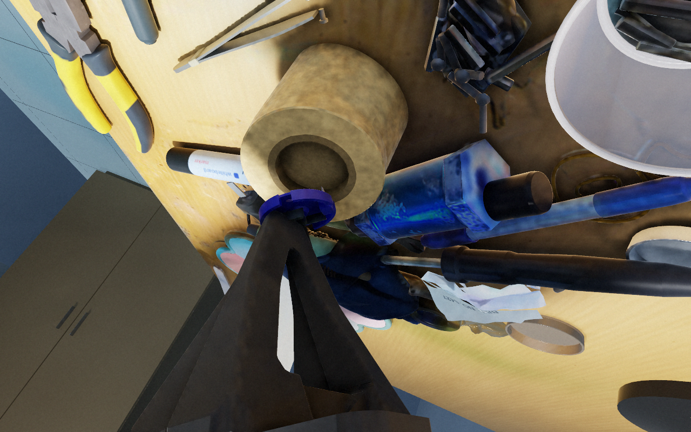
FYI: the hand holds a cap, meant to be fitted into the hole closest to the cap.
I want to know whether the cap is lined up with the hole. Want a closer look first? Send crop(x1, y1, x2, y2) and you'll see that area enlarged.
crop(210, 80, 370, 240)
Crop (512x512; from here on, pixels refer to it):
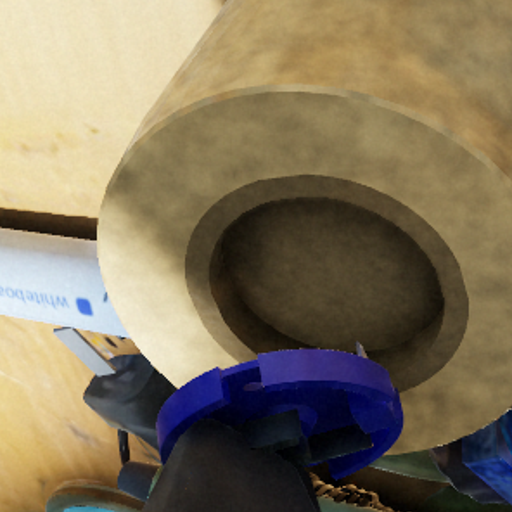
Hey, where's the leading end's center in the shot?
(272, 374)
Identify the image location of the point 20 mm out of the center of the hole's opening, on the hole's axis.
(291, 407)
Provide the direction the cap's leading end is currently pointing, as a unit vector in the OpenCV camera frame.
[-0.21, -0.88, 0.43]
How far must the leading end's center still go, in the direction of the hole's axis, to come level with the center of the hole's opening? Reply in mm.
17.5 mm
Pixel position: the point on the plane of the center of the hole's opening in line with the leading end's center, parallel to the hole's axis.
(303, 278)
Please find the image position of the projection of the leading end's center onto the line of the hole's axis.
(296, 392)
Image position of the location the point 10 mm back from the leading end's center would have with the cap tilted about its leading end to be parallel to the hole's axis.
(251, 437)
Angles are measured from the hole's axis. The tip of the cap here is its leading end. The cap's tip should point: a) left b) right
b
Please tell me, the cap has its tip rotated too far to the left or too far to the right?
Too far to the left.
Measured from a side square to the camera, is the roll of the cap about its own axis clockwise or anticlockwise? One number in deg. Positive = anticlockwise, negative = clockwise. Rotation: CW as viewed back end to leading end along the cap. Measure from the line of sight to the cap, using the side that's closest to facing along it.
14
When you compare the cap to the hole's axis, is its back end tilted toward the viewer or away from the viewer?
away
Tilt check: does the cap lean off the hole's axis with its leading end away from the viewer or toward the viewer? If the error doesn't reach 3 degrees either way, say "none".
toward
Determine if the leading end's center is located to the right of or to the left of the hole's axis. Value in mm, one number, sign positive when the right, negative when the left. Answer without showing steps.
-3.2
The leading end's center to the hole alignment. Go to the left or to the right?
right
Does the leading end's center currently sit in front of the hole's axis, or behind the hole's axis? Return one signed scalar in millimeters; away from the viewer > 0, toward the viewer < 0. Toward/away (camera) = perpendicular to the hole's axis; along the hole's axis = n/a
-1.6
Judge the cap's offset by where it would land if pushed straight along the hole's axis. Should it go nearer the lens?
No
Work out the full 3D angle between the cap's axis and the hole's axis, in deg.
27 degrees
